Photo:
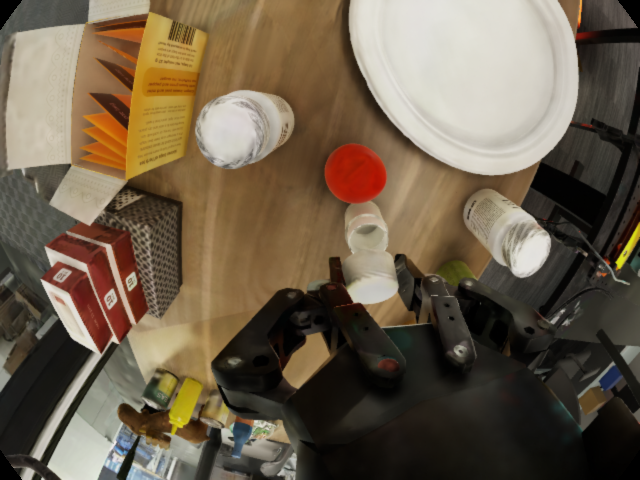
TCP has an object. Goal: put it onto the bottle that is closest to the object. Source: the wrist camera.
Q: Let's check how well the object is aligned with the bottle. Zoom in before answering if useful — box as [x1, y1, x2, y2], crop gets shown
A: [310, 200, 420, 310]
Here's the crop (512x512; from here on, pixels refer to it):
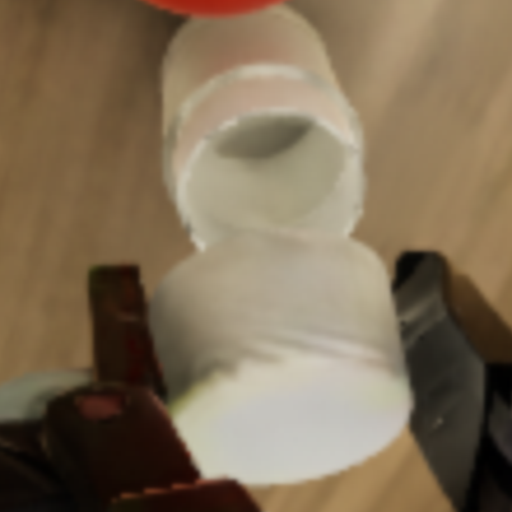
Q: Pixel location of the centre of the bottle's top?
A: [272, 195]
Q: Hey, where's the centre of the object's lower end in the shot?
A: [269, 303]
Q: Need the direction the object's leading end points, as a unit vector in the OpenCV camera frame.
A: [-0.03, -0.76, 0.64]
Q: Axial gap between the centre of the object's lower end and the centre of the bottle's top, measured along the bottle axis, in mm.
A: 28.8 mm
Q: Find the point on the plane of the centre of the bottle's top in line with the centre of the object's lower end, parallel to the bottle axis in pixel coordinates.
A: [252, 200]
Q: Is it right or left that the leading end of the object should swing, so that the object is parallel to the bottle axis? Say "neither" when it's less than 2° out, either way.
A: neither
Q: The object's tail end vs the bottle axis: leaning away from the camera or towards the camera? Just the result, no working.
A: away
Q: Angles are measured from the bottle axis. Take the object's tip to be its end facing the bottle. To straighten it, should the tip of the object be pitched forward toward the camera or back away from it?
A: The tip should be pitched back away from the camera.
